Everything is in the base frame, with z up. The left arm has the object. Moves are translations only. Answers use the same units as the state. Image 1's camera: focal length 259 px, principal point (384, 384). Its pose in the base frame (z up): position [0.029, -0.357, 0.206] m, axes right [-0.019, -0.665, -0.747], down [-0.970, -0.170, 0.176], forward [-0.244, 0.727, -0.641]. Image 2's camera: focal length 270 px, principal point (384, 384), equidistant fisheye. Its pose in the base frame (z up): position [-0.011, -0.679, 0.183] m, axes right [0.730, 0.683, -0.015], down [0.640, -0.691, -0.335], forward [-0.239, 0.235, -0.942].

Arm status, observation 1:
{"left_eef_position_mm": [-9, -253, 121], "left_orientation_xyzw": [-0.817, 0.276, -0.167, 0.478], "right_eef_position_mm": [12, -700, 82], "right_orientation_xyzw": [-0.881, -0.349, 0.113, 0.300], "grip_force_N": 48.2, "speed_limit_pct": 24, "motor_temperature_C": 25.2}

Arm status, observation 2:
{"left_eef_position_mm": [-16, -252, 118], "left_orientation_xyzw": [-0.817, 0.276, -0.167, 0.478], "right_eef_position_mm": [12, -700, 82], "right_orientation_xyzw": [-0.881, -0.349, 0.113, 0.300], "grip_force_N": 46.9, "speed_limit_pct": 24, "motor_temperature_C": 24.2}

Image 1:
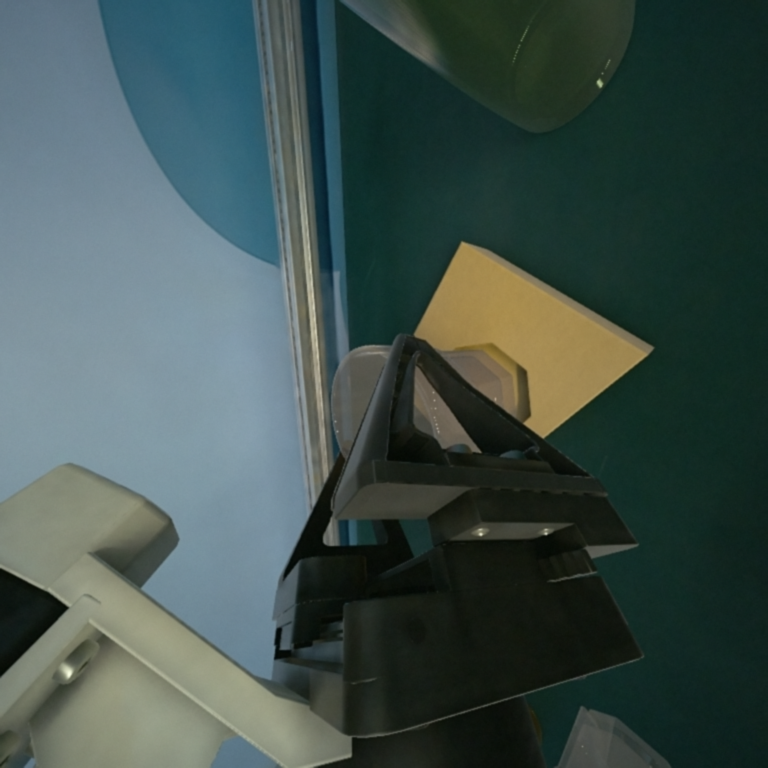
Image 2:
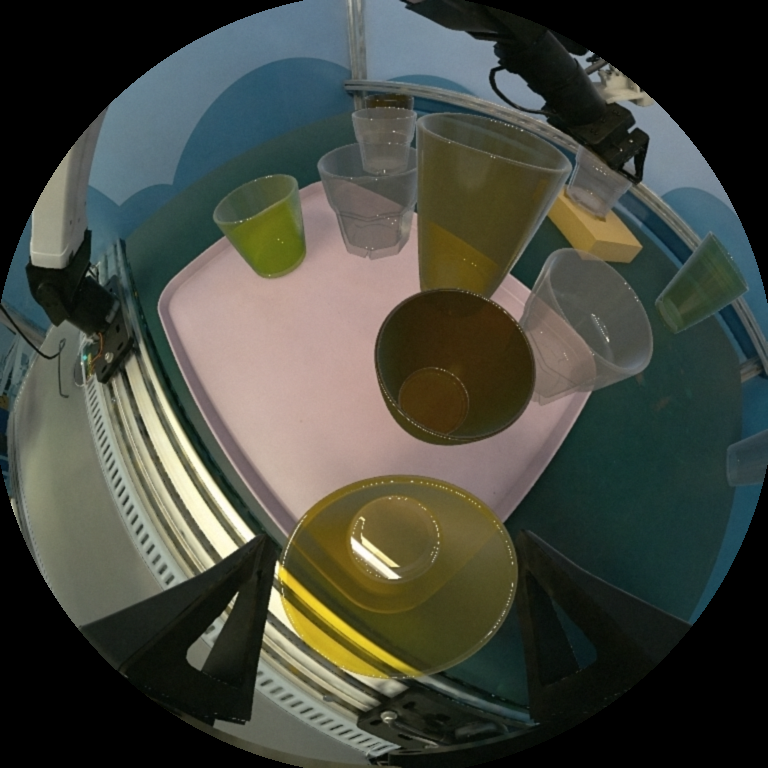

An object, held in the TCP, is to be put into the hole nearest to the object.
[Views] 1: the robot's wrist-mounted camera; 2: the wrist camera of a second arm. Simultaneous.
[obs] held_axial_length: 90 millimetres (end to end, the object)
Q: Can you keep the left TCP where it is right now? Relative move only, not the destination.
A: [0, 0, 0]
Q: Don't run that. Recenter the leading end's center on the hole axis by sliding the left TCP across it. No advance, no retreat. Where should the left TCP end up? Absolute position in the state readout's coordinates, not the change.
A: [-15, -256, 118]
